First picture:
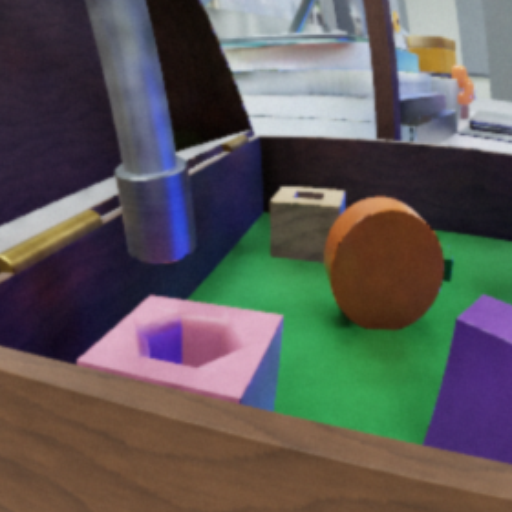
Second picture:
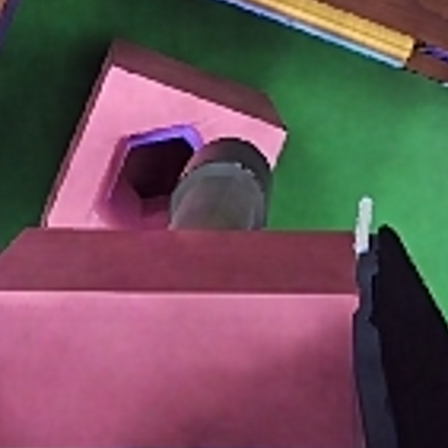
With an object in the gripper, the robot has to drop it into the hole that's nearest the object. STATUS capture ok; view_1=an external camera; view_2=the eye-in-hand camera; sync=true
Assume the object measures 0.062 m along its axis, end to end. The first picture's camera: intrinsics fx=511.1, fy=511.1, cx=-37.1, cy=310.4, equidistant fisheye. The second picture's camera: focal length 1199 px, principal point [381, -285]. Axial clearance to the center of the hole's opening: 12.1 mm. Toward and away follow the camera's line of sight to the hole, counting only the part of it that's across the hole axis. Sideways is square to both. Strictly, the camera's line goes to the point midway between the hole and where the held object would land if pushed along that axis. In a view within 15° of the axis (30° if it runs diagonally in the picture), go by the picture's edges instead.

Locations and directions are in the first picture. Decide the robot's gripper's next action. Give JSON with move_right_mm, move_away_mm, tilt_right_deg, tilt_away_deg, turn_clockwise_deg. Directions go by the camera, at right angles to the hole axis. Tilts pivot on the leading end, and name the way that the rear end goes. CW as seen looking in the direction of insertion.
{"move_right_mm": 3.6, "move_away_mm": -7.9, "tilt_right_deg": 3, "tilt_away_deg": 9, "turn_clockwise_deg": 0}
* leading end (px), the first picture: [162, 247]
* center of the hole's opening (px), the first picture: [188, 336]
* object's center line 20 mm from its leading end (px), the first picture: [144, 127]
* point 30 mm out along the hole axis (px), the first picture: [176, 141]
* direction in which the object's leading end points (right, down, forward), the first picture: [0.29, 0.83, 0.48]
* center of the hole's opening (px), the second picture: [163, 192]
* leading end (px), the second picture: [228, 183]
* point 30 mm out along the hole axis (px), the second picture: [168, 267]
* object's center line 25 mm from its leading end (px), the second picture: [208, 238]
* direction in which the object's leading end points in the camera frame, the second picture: [-0.04, 0.16, 0.99]
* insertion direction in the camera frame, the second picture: [-0.20, 0.11, 0.97]
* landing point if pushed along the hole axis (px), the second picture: [221, 160]
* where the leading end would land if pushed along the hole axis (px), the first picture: [166, 315]
